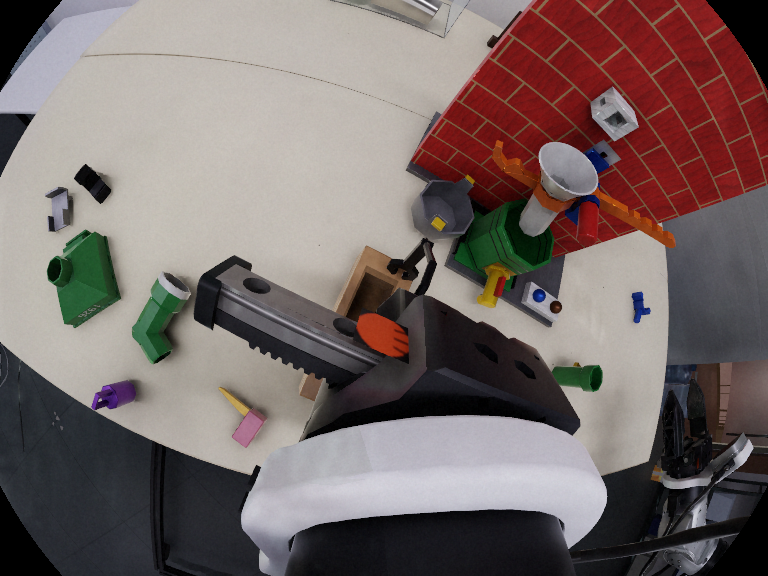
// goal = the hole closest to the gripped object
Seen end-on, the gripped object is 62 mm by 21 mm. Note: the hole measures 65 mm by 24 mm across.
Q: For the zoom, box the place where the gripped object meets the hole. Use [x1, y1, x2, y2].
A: [190, 200, 410, 420]
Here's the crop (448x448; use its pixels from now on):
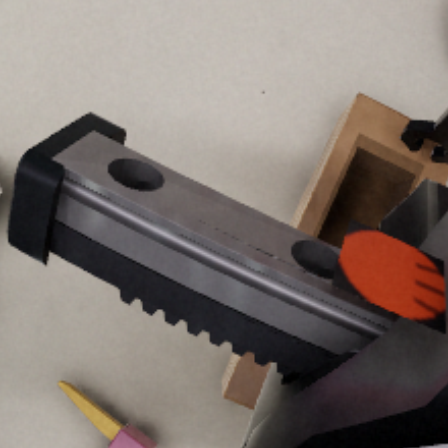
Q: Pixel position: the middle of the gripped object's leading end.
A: (393, 224)
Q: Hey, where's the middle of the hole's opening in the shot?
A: (351, 242)
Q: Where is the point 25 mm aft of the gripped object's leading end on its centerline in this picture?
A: (414, 208)
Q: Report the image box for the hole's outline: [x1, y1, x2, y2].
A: [283, 146, 416, 340]
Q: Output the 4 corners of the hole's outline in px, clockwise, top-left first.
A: (357, 146), (416, 174), (346, 340), (283, 313)
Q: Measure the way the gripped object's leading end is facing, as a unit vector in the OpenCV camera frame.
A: [-0.25, 0.26, 0.93]
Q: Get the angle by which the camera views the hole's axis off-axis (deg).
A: 13
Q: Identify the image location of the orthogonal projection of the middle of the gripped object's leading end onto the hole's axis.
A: (361, 239)
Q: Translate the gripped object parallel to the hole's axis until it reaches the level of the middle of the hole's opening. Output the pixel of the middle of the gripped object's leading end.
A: (382, 228)
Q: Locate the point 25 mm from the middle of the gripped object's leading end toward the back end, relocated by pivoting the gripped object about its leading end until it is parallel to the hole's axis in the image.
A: (417, 218)
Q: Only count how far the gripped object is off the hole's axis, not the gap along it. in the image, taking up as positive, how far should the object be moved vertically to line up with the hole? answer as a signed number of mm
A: -5.3 mm
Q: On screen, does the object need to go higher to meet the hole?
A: No
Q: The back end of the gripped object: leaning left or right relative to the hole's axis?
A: Left
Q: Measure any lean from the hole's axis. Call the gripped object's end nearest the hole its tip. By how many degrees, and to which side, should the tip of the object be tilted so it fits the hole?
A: 2° to the left
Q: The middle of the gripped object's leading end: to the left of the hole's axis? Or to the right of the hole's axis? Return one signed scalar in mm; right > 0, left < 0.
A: 11.1
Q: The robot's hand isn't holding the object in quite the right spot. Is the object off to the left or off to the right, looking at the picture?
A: It's off to the right.
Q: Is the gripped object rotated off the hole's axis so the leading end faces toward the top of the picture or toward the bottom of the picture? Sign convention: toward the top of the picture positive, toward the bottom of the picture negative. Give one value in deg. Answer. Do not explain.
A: -7
